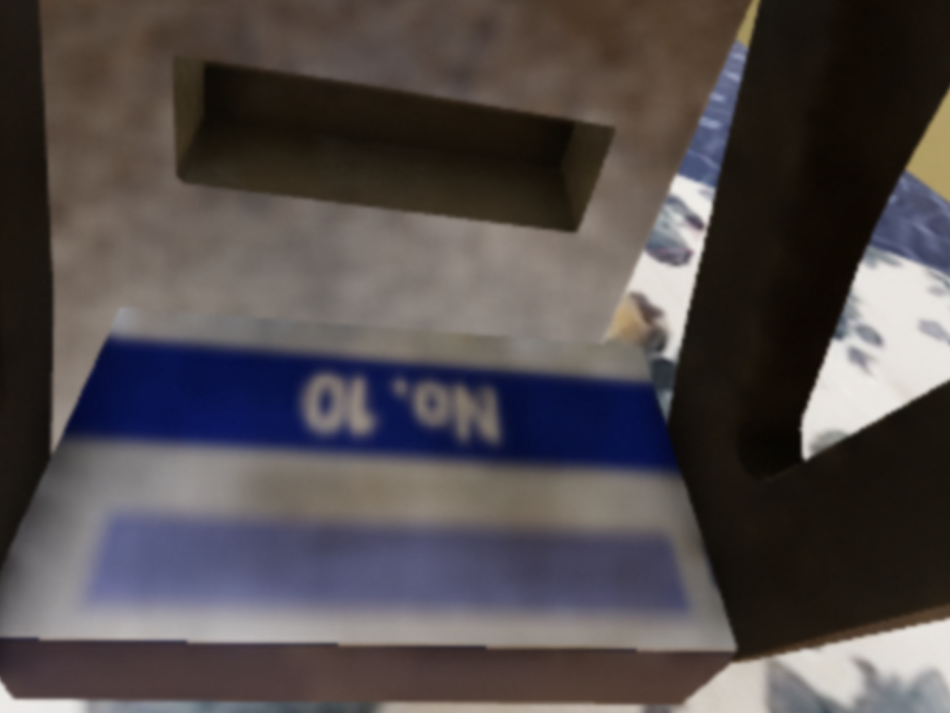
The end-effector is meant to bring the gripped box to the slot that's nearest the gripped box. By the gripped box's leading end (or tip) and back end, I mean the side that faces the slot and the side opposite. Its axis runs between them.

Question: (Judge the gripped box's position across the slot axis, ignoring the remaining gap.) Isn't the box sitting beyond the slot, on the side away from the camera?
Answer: Yes

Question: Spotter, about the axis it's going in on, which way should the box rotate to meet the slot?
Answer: Clockwise

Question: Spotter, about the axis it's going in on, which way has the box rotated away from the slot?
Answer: Counterclockwise

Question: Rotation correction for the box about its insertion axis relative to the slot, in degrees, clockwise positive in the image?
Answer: +2

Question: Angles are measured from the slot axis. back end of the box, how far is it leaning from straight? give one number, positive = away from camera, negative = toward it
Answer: +5°
